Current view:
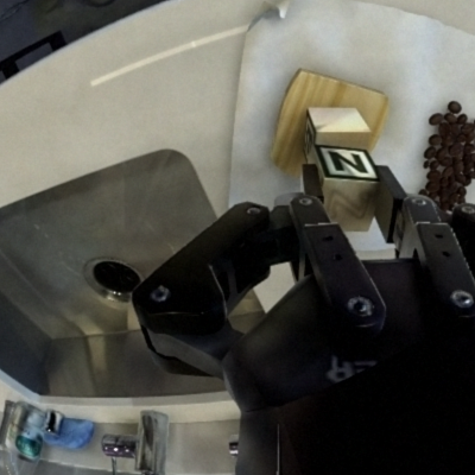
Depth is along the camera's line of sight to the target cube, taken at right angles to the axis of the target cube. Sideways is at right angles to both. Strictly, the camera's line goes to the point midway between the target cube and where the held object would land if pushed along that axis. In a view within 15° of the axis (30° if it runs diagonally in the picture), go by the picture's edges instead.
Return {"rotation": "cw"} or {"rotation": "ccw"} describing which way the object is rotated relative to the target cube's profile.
{"rotation": "cw"}

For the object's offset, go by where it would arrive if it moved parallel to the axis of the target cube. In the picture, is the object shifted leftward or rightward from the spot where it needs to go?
It's shifted leftward.

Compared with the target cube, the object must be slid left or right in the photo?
Right

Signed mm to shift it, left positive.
-6 mm

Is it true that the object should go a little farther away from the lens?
No
